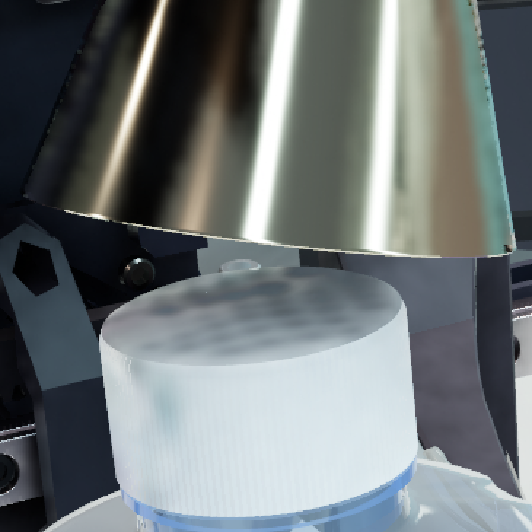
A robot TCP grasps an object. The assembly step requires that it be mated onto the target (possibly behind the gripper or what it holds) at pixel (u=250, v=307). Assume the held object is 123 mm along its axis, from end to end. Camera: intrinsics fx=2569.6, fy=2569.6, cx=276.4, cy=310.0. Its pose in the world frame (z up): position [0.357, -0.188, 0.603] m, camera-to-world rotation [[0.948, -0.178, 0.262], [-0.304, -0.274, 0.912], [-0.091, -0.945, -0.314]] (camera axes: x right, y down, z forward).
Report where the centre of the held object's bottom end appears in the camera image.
[267, 218]
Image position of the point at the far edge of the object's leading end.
[255, 195]
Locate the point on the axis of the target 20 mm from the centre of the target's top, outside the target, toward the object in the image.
[233, 130]
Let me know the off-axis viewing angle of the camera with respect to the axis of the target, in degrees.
72
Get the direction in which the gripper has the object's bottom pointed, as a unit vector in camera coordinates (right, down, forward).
[-0.11, 0.98, 0.13]
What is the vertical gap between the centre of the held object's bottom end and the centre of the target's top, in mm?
11.6
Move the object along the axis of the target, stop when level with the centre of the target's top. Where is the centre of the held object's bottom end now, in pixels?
[277, 322]
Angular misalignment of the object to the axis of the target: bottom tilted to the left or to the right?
Left
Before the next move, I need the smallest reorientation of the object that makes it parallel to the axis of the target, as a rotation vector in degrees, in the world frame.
[7, -15, 0]
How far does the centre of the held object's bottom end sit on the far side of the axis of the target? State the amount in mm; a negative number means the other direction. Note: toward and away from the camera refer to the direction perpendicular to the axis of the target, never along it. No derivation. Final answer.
-6.0
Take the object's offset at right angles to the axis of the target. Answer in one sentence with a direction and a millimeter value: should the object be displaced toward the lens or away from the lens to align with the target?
It should be displaced 6.0 mm away from the lens.
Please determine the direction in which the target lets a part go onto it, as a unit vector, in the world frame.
[0.00, 0.00, -1.00]
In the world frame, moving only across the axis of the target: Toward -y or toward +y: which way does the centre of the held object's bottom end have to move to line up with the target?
+y
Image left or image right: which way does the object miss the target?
Image right
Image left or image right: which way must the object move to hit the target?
Image left
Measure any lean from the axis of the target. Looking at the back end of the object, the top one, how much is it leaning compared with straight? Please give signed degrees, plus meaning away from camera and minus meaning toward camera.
+11°
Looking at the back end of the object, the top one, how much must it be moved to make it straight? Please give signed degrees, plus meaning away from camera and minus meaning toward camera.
-11°
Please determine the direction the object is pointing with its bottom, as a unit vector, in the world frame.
[-0.25, -0.12, -0.96]
